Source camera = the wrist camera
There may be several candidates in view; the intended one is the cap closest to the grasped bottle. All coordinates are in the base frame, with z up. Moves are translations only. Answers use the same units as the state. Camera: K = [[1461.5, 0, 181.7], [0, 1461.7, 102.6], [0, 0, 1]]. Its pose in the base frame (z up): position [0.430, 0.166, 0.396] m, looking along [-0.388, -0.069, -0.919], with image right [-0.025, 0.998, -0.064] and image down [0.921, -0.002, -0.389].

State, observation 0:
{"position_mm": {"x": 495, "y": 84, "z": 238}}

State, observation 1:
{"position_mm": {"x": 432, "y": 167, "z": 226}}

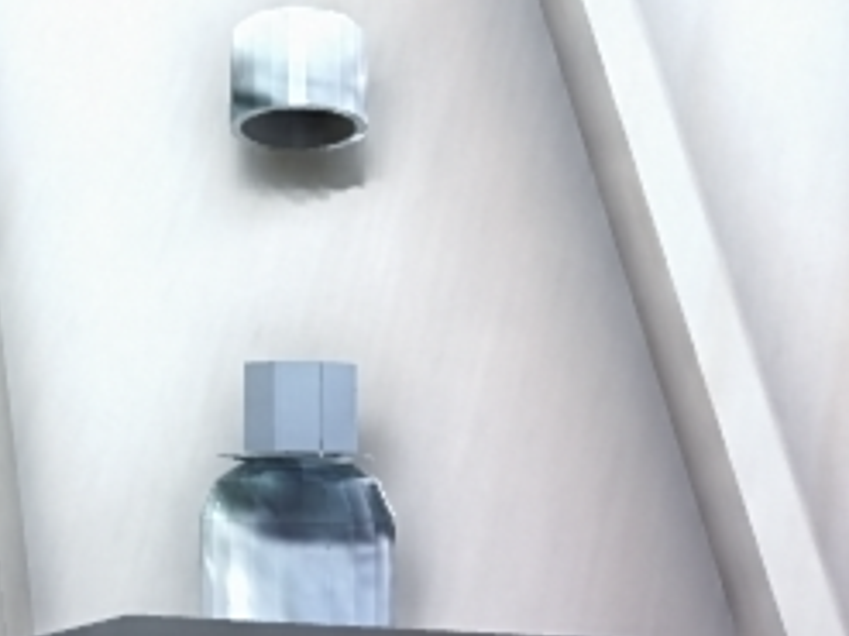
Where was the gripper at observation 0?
{"x": 495, "y": 84, "z": 238}
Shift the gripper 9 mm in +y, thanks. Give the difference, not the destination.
{"x": 0, "y": 9, "z": 0}
